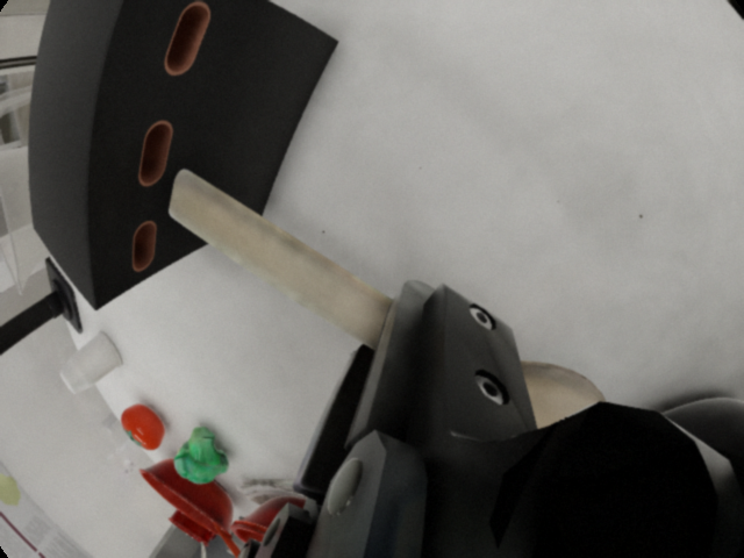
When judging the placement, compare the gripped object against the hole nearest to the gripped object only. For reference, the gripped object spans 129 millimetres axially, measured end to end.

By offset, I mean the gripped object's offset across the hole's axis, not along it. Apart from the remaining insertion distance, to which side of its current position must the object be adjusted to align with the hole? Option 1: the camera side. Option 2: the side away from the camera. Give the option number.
1
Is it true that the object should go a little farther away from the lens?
No
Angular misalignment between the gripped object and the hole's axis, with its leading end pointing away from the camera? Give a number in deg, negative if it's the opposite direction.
-3
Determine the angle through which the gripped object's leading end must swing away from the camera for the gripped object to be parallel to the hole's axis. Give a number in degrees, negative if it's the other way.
3
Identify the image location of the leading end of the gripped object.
(176, 192)
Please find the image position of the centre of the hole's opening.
(155, 154)
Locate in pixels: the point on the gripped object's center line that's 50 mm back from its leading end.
(353, 308)
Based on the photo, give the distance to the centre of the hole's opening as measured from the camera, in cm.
8.2 cm
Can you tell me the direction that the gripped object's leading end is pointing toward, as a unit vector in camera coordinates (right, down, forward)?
[-0.85, -0.53, -0.05]
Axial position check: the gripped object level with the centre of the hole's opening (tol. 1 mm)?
No
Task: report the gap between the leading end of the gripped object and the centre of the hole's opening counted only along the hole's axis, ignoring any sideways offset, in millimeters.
8 mm
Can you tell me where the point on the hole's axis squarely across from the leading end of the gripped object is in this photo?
(175, 167)
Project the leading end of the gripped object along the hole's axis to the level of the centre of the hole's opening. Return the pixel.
(157, 178)
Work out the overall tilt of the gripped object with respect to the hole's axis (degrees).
3 degrees
